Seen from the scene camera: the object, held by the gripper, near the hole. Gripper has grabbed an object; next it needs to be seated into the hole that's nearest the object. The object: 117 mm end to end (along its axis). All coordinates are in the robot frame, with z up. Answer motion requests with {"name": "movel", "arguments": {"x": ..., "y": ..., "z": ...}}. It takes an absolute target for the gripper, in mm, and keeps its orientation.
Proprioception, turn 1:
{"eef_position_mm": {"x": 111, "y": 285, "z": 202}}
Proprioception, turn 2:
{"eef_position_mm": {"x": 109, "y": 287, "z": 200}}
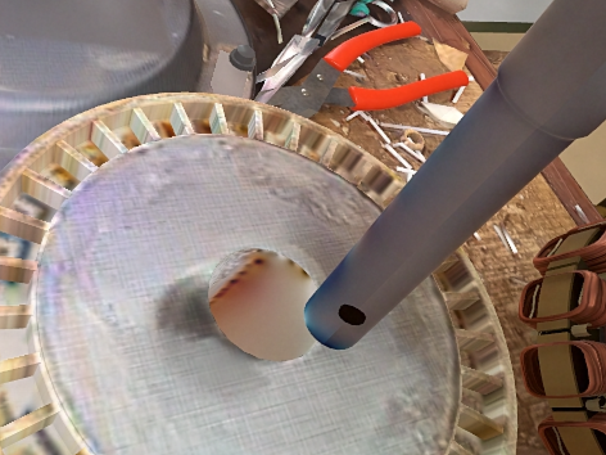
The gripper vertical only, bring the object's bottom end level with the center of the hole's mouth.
{"name": "movel", "arguments": {"x": 109, "y": 287, "z": 200}}
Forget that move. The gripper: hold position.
{"name": "movel", "arguments": {"x": 109, "y": 287, "z": 200}}
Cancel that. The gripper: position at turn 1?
{"x": 111, "y": 285, "z": 202}
